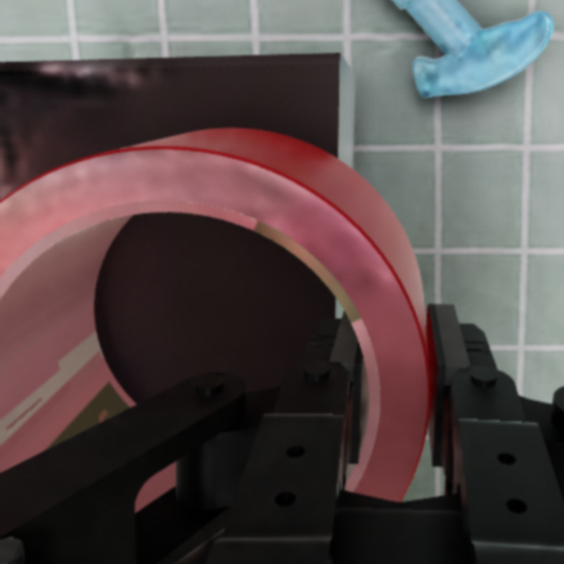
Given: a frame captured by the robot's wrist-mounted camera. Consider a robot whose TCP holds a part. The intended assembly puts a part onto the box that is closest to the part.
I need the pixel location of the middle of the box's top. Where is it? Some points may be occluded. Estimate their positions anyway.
x=164, y=259

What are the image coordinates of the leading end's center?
x=237, y=315

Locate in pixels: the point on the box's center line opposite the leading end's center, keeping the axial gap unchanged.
x=157, y=265

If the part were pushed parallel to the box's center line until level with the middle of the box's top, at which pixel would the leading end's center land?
x=242, y=308

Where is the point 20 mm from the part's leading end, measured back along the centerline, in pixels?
x=216, y=348

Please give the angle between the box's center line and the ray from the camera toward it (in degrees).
30.6

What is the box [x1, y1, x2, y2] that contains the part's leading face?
[47, 127, 423, 484]

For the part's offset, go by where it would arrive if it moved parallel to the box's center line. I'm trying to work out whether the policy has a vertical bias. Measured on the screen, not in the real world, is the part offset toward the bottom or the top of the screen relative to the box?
Bottom

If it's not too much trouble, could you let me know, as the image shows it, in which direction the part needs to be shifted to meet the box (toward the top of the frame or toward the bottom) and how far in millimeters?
Toward the top of the frame, 14.7 mm

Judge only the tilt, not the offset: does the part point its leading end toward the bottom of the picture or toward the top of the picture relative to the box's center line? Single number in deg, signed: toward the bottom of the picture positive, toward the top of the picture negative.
2.0

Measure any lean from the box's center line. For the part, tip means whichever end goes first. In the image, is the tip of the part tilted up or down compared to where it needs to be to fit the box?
down

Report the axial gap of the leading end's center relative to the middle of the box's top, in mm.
4.6

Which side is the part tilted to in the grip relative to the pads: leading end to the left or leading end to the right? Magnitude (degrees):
0.7° left

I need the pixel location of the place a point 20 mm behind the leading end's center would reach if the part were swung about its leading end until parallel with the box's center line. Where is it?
x=213, y=350

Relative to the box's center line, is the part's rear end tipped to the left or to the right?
Right

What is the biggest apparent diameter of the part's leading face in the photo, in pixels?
377

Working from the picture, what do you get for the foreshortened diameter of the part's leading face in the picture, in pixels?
354
